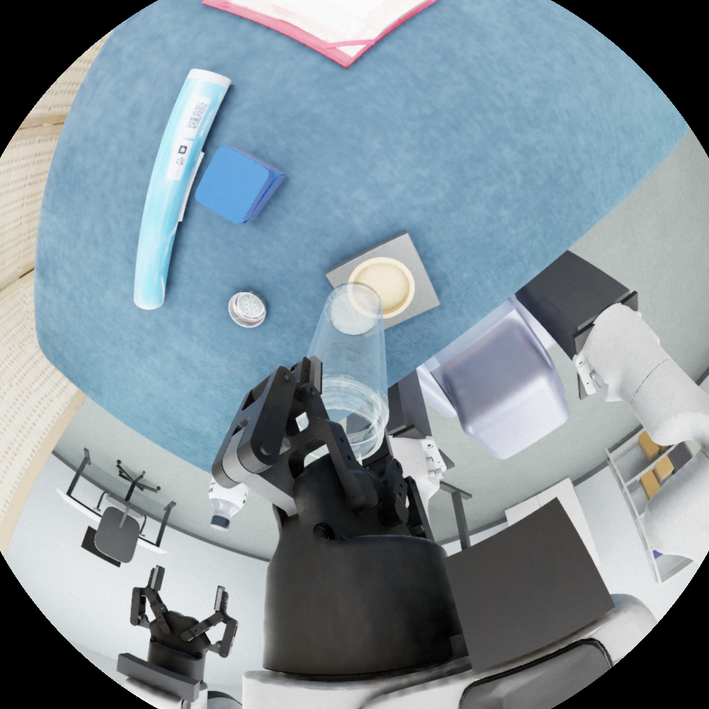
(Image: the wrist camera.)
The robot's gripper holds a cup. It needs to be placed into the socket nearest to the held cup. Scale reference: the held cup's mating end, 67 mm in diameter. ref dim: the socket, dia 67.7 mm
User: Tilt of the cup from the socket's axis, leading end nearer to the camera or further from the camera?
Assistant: Further
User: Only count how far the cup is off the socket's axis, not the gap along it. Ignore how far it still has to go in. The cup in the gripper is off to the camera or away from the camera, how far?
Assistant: Away from the camera, 17 mm.
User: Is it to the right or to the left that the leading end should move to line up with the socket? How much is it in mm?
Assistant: Right, 34 mm
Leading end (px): (353, 307)
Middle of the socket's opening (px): (381, 289)
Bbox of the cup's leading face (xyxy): [326, 281, 382, 331]
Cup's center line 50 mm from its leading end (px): (351, 328)
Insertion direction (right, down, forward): [0.00, -0.60, 0.80]
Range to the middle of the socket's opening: 32.8 cm
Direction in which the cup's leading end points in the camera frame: [0.05, -0.57, 0.82]
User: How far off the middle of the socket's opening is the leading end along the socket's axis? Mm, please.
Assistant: Unclear at this size: roughly 0 to 25 mm. A closer look would settle it.
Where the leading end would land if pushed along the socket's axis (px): (354, 305)
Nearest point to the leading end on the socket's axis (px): (381, 291)
